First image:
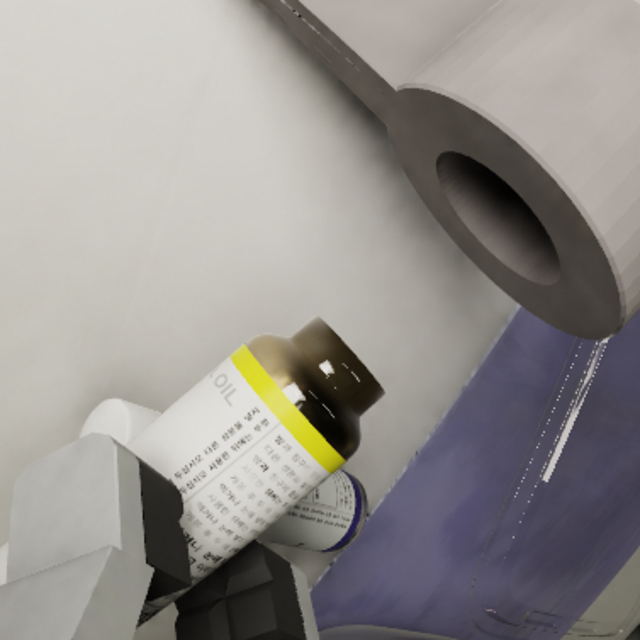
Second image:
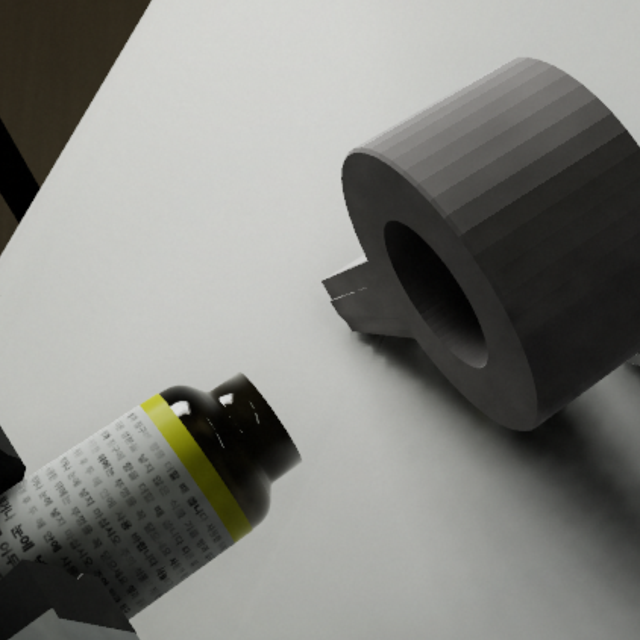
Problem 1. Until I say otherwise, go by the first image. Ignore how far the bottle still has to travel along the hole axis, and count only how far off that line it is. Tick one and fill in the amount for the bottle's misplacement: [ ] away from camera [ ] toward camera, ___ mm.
Away from camera, 1.9 mm
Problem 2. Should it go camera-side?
Yes.
